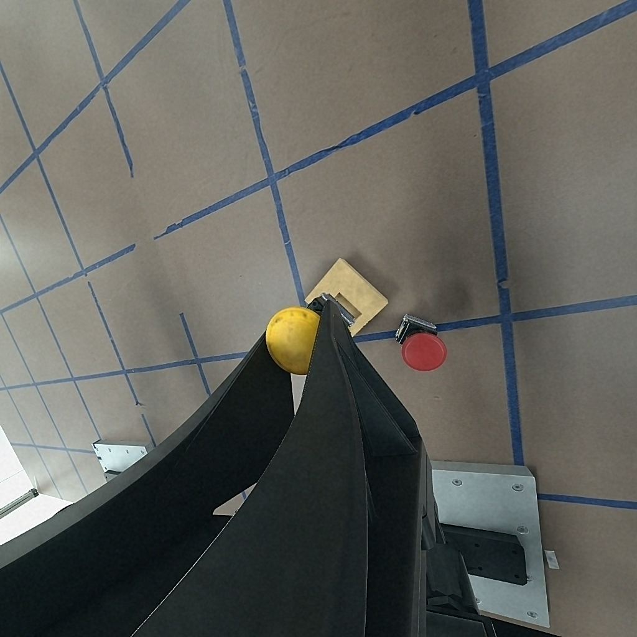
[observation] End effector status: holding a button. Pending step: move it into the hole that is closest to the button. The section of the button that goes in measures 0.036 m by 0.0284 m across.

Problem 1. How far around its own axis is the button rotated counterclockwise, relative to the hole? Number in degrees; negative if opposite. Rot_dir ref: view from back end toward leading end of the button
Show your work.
Across its leading end, its midline runs from [318, 303] to [345, 329]
Matched to the hole, that would run from [318, 303] to [345, 329]
So it's rolled about 0°
So: 0
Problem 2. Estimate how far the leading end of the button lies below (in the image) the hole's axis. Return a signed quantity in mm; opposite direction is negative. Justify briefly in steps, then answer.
Leading end at [331, 316], hole at [342, 311]
Gap along the axis ≈ 73.3 mm
Pushed straight in, it lands at [345, 304]
Its miss has a component of 7.6 px up in the image
Scale that way ≈ 0.79 px/mm
Offset = 7.6 / 0.79 = 9.6 mm
So: -9.6
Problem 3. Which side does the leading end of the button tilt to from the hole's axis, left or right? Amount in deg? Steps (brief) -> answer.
Leading end at [331, 316]
50 mm back along its center line: [312, 330]
If it were straight, that would be at [313, 332]
The difference has a component of 0.6 px left
At about 1.43 px/mm, that's 0.6 / 1.43 = 0.4 mm
Its back end leans asin(0.4 / 50) = 0° that way
So: 0°
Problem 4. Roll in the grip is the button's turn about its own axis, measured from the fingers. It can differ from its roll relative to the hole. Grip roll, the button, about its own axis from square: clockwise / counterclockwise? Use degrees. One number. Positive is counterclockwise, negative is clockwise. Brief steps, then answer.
Across its leading end, its midline runs from [318, 303] to [345, 329]
Square in the fingers, that would run from [324, 299] to [338, 334]
So it's rolled about 25° counterclockwise
So: +25
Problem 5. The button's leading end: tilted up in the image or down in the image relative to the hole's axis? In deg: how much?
Down, 1°
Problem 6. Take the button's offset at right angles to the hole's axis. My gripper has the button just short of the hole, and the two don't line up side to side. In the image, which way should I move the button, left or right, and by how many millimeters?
Left, 4.3 mm
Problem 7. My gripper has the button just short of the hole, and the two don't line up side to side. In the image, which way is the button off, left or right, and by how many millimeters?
Right, 4.3 mm
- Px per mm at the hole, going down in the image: 0.8
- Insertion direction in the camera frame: [0.30, -0.21, 0.93]
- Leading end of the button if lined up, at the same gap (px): [326, 326]
